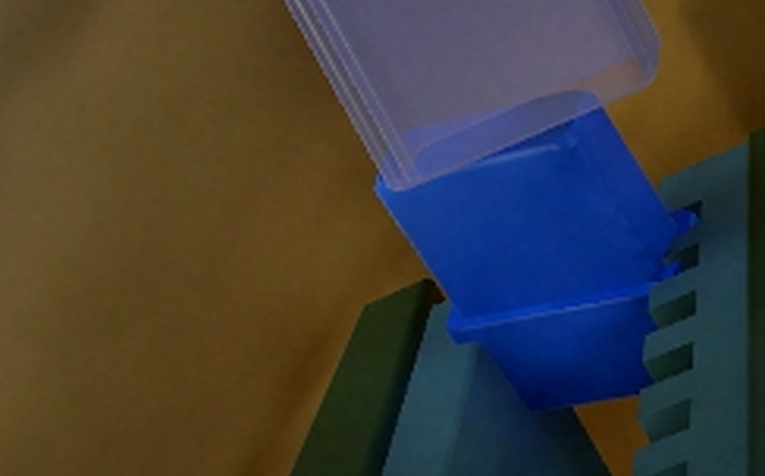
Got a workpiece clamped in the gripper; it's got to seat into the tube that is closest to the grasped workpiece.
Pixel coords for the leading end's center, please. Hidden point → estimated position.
(478, 135)
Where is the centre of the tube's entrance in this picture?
(528, 117)
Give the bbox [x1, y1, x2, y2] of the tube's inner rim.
[405, 48, 649, 187]
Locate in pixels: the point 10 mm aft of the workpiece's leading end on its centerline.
(597, 316)
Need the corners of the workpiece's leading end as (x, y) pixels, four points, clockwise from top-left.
(392, 130), (595, 79), (572, 141), (364, 189)
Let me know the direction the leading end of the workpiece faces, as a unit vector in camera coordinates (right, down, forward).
[-0.46, -0.71, -0.53]
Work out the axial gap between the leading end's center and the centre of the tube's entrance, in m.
0.0009 m
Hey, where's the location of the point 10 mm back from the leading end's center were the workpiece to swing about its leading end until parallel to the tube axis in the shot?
(593, 350)
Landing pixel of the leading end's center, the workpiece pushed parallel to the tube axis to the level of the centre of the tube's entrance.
(468, 116)
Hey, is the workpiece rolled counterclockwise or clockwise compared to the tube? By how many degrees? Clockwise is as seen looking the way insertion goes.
Counterclockwise, 19°
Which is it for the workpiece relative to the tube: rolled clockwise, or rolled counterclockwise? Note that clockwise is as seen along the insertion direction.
Counterclockwise
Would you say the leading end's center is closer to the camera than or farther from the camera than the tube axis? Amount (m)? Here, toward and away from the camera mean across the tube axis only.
Farther, 0.0038 m
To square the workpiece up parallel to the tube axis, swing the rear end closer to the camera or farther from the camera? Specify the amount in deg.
Closer, 13°
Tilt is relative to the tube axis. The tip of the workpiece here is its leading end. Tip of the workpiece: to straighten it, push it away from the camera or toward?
Away
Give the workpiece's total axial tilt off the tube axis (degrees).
14°
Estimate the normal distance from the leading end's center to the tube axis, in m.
0.0043 m
